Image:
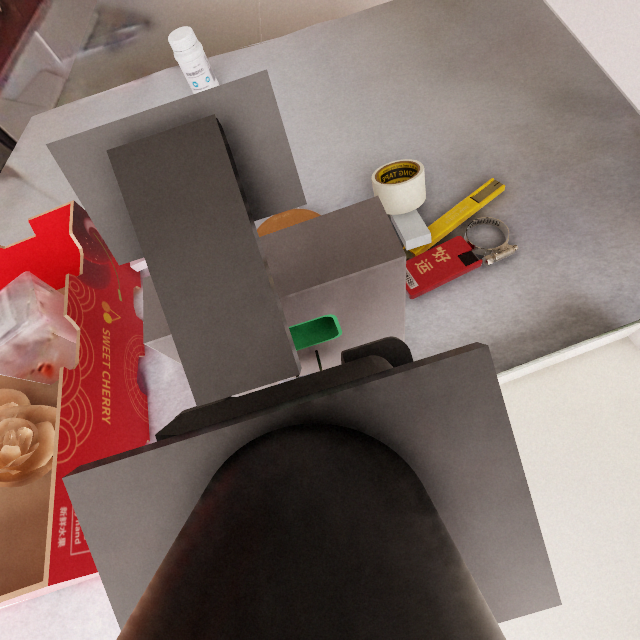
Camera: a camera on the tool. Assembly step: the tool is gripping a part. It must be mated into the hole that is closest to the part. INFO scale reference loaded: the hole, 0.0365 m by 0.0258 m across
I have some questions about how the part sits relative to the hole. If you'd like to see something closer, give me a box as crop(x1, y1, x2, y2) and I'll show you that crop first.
crop(200, 240, 370, 410)
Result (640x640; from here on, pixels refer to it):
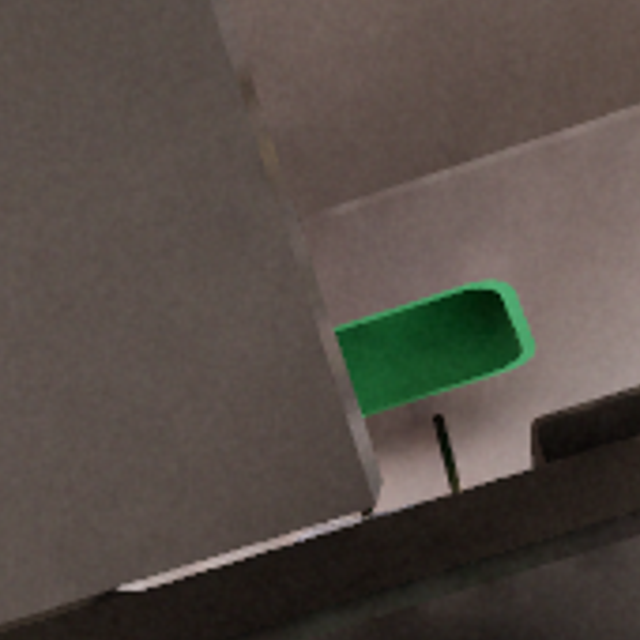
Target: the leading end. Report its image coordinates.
(395, 432)
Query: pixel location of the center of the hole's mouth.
(381, 365)
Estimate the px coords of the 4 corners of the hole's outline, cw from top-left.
(216, 371), (494, 279), (527, 360), (282, 439)
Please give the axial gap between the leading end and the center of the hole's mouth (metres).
0.0007 m
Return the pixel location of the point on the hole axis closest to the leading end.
(382, 370)
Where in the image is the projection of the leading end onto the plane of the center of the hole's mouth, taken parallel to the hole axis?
(394, 428)
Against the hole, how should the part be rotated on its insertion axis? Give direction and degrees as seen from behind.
Anticlockwise 8°
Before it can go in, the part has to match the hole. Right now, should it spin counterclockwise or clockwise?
counterclockwise
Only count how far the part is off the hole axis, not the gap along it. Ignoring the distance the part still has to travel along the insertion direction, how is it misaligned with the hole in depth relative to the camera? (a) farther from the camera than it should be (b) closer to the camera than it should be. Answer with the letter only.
a
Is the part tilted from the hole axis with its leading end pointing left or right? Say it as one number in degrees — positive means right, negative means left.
1
